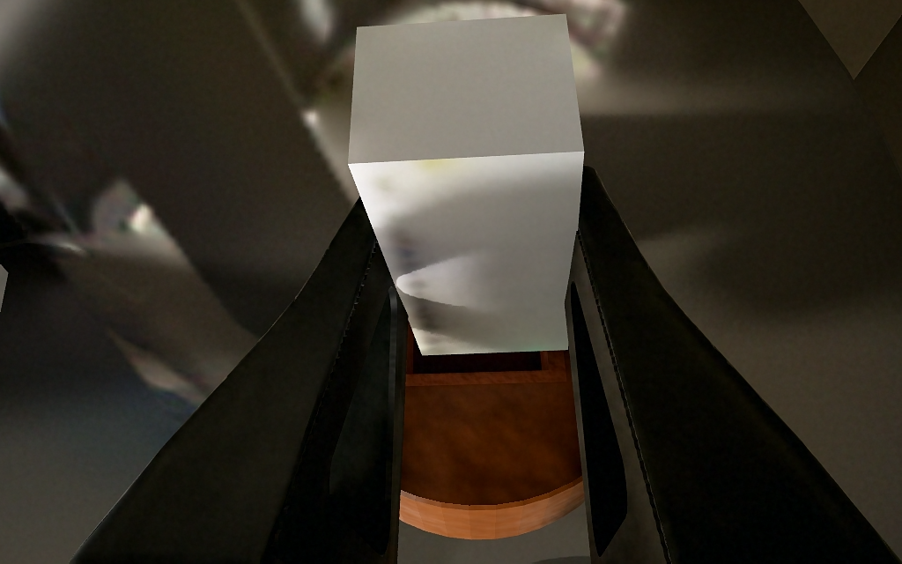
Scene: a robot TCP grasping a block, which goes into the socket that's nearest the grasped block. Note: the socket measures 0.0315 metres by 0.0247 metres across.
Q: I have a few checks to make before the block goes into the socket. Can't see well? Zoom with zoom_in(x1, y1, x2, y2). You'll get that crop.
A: zoom_in(170, 0, 730, 560)
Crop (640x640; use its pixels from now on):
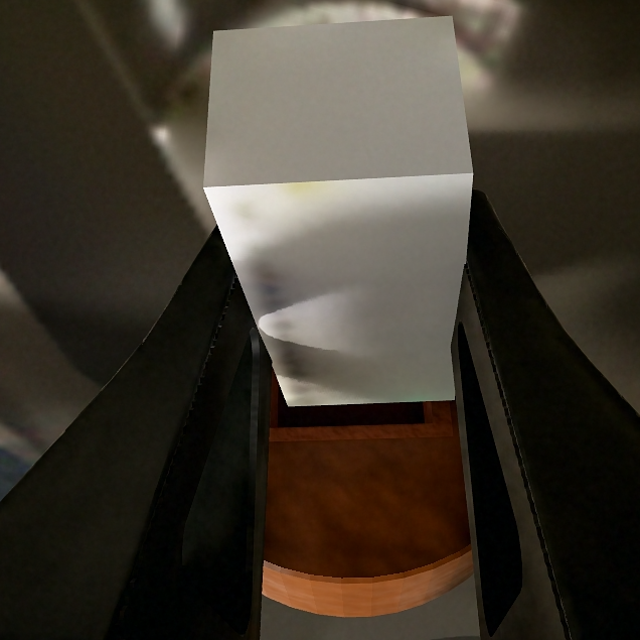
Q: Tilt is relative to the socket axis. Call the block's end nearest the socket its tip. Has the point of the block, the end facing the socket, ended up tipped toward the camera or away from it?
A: Away from it
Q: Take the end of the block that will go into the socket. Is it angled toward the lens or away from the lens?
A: Away from the lens
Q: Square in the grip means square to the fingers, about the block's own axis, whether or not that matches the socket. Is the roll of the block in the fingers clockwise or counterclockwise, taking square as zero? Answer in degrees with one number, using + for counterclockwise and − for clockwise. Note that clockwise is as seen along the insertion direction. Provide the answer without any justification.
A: 0.8
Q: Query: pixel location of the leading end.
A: (367, 343)
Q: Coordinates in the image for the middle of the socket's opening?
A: (349, 369)
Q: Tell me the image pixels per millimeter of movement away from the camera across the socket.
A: 4.4
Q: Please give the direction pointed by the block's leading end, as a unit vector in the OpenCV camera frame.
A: [0.06, 0.45, 0.89]
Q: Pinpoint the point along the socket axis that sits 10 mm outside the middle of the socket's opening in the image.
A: (348, 344)
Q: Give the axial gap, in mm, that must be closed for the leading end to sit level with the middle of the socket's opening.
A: 10.7 mm
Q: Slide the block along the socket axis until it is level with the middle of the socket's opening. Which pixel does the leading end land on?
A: (367, 370)
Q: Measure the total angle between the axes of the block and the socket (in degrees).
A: 5.5°
